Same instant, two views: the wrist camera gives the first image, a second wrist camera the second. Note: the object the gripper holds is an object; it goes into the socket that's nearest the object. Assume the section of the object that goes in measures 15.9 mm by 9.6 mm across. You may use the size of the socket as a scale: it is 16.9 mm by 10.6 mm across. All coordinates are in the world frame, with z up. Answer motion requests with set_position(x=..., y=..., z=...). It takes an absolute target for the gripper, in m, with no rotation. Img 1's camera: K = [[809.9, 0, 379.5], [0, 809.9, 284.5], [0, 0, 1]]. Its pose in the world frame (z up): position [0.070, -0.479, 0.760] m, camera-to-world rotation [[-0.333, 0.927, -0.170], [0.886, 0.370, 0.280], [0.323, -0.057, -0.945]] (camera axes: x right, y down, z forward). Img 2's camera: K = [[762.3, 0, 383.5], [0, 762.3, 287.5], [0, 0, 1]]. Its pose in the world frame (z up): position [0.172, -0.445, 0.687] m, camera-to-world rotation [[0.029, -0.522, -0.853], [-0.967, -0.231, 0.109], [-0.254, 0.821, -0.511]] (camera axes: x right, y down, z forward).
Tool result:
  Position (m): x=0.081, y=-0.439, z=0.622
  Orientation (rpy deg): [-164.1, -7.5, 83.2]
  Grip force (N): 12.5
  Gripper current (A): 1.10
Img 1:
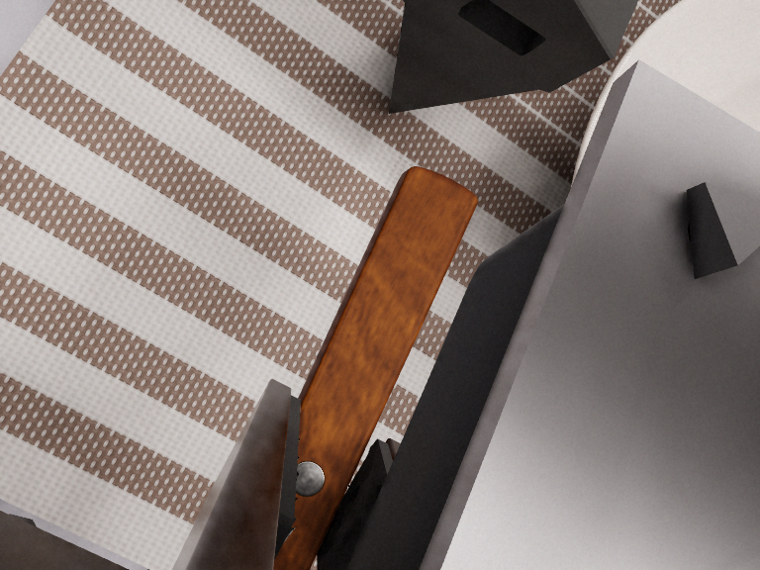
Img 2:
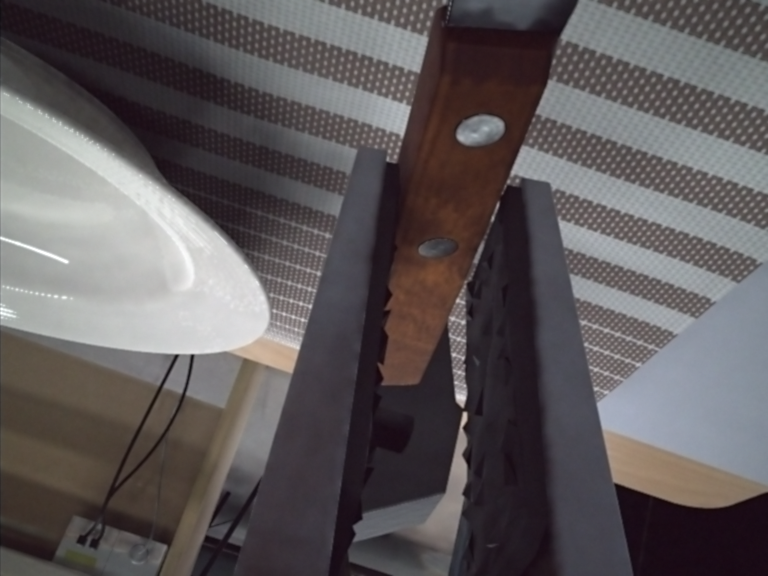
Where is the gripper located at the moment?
x=0.081, y=-0.439, z=0.622
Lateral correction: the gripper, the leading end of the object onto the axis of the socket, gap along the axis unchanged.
set_position(x=0.081, y=-0.442, z=0.623)
